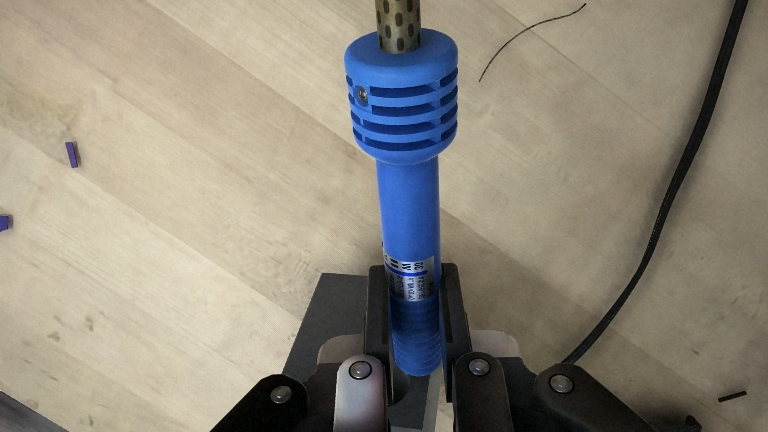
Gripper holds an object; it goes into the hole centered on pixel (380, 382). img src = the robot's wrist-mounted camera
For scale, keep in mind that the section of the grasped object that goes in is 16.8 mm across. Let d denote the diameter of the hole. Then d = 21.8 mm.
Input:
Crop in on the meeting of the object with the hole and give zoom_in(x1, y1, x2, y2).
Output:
zoom_in(290, 202, 520, 432)
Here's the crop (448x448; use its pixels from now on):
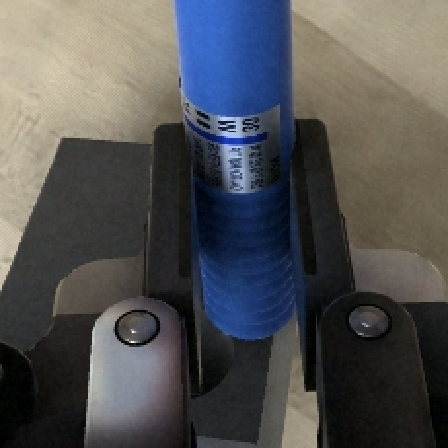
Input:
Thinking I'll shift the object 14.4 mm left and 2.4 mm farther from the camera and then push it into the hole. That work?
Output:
Yes. It's already straight, so go ahead.
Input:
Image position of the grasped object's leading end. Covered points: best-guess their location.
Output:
(250, 301)
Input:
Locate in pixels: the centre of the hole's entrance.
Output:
(176, 351)
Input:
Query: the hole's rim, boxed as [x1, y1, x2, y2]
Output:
[119, 304, 233, 401]
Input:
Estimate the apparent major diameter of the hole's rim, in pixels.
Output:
115 px
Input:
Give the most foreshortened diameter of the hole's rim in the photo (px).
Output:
96 px
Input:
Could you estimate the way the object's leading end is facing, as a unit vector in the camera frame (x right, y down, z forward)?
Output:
[0.08, 0.78, 0.62]
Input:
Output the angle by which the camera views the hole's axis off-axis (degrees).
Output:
36°
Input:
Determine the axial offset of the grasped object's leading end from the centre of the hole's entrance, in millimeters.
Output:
15.9 mm
